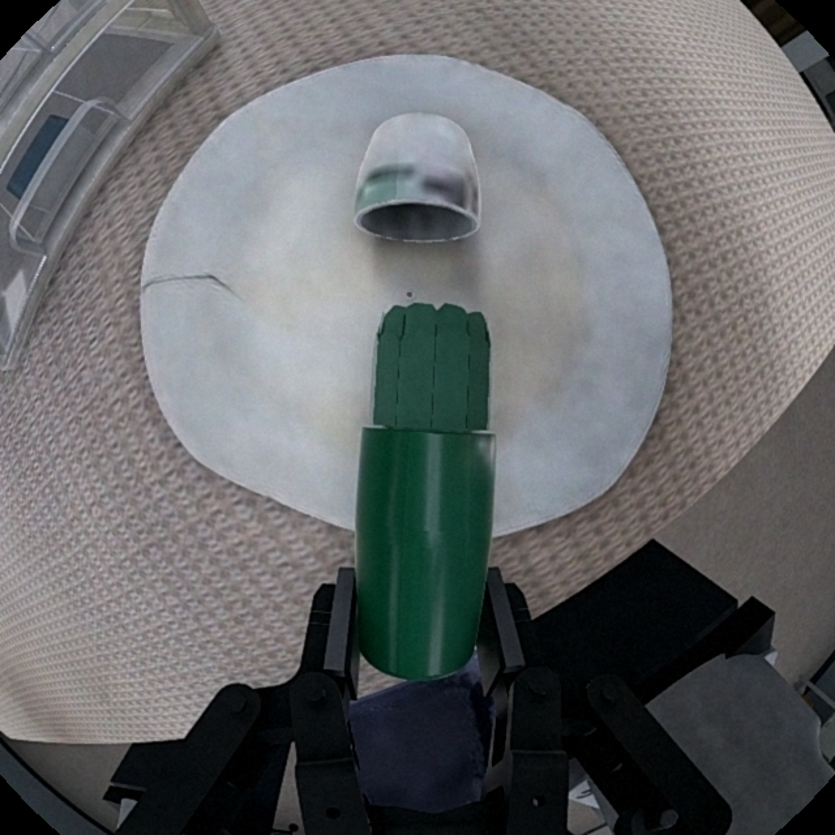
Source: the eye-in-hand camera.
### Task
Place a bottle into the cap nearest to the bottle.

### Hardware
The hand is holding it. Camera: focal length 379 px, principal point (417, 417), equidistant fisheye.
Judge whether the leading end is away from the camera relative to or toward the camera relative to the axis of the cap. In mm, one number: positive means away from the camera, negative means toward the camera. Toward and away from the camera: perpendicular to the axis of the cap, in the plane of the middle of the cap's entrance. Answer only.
-7
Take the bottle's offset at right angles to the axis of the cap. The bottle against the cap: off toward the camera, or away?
toward the camera
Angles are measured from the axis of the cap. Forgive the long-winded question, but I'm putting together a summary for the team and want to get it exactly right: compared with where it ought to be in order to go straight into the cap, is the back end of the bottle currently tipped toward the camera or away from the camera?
Toward
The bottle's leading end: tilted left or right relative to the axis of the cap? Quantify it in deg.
right, 1 degree
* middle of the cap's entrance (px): (416, 224)
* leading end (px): (434, 317)
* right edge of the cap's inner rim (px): (473, 227)
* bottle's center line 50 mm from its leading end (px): (425, 496)
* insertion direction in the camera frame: [0.04, -0.99, -0.17]
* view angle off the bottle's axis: 75 degrees
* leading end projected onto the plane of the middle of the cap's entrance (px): (438, 217)
